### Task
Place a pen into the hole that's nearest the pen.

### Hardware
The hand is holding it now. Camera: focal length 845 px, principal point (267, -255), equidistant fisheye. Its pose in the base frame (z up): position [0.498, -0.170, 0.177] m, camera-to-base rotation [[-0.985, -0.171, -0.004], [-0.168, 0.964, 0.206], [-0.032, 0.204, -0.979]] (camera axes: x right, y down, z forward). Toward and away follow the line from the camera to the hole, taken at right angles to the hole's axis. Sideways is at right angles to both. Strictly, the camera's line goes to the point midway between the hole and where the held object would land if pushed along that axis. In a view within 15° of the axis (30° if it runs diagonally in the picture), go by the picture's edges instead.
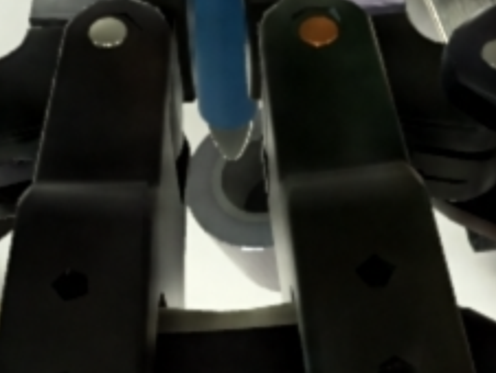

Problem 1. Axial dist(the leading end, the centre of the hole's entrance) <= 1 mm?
No
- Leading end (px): (231, 152)
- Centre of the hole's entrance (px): (261, 175)
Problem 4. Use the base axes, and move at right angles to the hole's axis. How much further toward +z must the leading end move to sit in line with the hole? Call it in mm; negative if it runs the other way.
2.2
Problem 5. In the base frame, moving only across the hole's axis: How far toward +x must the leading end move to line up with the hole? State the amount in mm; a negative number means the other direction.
-4.1
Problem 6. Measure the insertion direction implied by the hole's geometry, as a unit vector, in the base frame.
[-0.36, 0.83, -0.42]
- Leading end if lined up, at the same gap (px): (252, 159)
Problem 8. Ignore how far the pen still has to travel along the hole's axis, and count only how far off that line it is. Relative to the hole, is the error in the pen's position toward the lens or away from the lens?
Away from the lens
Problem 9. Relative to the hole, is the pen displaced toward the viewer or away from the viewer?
Away from the viewer
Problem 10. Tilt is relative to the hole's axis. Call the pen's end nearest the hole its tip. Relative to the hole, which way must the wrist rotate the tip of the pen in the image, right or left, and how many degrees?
Right, 16 degrees
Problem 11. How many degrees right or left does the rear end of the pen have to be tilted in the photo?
16° left.
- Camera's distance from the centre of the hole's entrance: 18.0 cm
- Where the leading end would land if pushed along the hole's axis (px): (242, 168)
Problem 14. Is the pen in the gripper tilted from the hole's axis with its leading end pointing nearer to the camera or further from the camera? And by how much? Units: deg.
2° nearer
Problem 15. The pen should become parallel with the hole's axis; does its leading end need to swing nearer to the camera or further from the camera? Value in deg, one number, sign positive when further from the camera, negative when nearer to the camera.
2
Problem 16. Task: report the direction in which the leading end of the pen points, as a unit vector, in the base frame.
[-0.16, 0.95, -0.27]
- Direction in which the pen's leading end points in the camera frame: [0.01, 0.89, 0.46]
